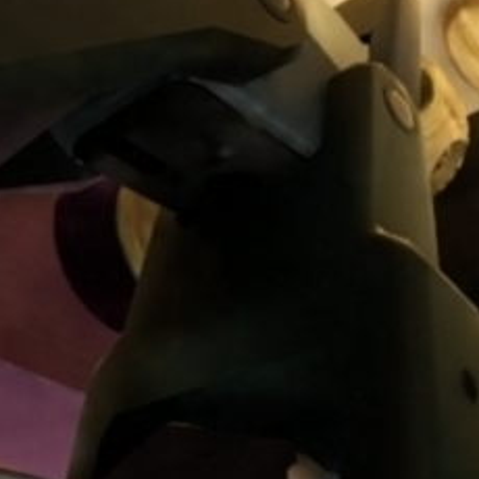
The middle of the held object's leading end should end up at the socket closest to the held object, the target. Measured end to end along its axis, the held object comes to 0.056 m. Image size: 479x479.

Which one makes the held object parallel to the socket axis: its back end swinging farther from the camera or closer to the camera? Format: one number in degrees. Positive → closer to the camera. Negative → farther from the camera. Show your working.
Leading end at (174, 249)
50 mm back along its center line: (417, 111)
If it were straight, that would be at (412, 115)
The difference has a component of 6.8 px farther from the camera
At about 1.82 px/mm, that's 6.8 / 1.82 = 3.7 mm
Its back end leans asin(3.7 / 50) = 4° that way, so its leading end points closer to the camera
Answer: +4

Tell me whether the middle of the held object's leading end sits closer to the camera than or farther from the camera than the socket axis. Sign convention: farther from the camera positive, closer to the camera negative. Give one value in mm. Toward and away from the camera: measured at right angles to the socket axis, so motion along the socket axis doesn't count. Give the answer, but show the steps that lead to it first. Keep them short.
Leading end at (174, 249), socket at (133, 251)
Gap along the axis ≈ 4.0 mm
Pushed straight in, it lands at (159, 257)
Its miss has a component of 19.9 px farther from the camera
Scale that way ≈ 3.59 px/mm
Offset = 19.9 / 3.59 = 5.5 mm
Answer: +5.5

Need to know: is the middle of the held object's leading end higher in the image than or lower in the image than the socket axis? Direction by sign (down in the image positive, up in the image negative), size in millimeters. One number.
+3.3

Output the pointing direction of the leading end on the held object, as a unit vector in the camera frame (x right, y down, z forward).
[-0.83, 0.47, 0.31]

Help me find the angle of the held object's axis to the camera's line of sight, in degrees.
56
